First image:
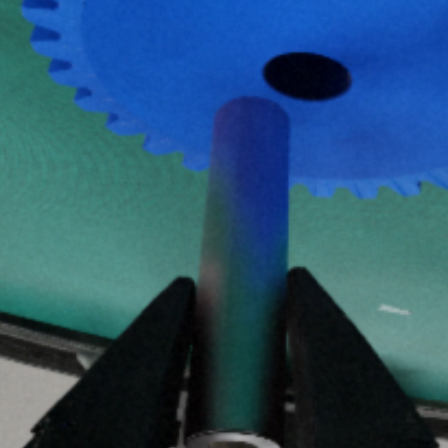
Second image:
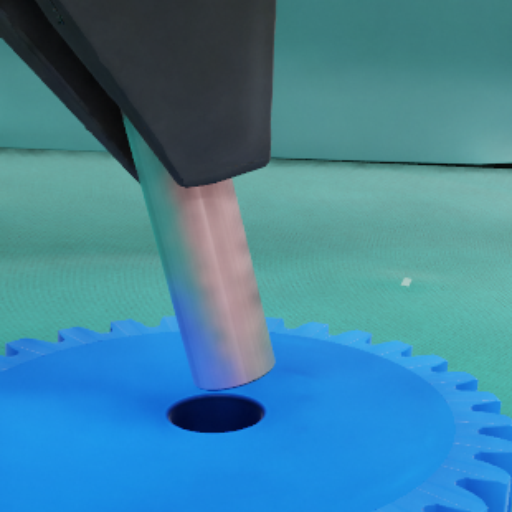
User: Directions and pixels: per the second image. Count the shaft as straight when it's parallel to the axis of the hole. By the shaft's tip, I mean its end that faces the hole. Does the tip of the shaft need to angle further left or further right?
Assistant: Further left
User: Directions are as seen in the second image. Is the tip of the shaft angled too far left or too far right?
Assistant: Too far right
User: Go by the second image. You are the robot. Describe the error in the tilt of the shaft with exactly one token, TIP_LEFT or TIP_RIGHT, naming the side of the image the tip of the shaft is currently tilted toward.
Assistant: TIP_RIGHT
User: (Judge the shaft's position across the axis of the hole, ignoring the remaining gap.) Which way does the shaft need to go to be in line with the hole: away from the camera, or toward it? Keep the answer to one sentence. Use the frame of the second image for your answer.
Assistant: It needs to go away from the camera.
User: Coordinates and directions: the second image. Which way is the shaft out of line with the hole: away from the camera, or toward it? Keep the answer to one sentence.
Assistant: It is out of line toward the camera.
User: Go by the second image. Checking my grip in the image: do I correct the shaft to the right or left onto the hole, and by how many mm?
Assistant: Left, 2 mm
